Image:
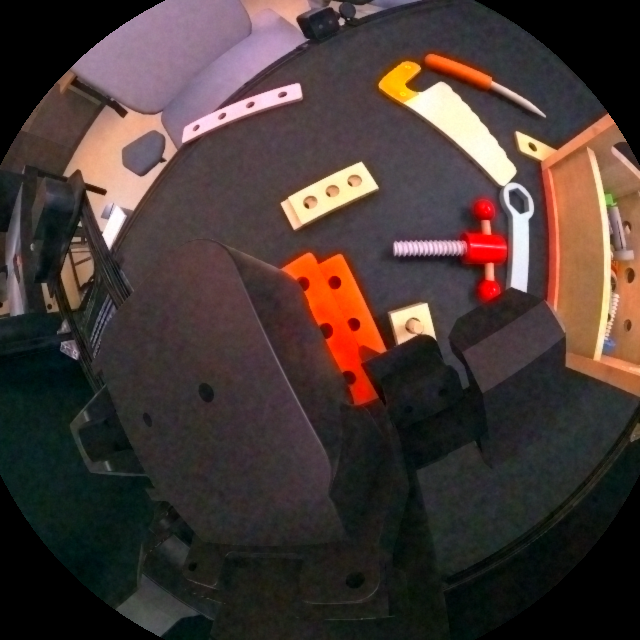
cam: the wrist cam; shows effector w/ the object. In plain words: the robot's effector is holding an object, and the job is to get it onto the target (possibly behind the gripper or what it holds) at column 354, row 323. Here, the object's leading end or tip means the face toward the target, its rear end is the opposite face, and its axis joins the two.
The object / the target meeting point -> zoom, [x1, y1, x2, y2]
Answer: [200, 200, 440, 440]
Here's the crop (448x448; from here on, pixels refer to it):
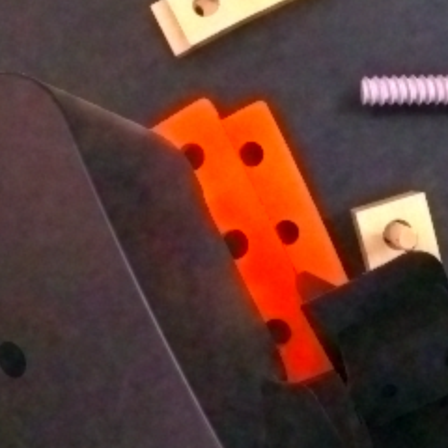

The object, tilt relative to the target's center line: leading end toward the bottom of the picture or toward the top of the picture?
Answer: Down

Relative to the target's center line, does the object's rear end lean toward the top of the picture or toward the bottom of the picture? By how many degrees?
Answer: 6° up

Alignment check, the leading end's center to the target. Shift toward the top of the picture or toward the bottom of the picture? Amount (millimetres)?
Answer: 3 mm up

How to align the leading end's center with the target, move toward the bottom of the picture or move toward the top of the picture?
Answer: Up

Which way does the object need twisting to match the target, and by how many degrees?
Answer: Clockwise, 2°

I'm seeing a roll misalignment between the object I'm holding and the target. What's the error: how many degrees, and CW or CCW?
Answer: 2° CCW

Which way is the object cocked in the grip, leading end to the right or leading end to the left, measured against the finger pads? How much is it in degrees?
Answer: Hard to tell from this view: probably between 11° left and 17° right. I'd look again from closer, or from another side.

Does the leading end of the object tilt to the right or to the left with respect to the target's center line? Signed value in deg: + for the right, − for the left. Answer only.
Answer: 4

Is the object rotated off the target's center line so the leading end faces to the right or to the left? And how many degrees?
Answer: 4° right
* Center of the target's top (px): (287, 231)
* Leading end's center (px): (238, 245)
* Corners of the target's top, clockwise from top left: (199, 128), (265, 96), (370, 332), (305, 359)
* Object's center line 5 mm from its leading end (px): (235, 246)
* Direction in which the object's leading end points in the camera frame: [0.25, 0.01, 0.97]
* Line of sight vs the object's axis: 13°
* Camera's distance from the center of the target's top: 19.4 cm
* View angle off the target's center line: 6°
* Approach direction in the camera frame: [0.17, -0.09, 0.98]
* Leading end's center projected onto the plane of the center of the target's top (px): (246, 237)
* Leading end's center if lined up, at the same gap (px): (285, 238)
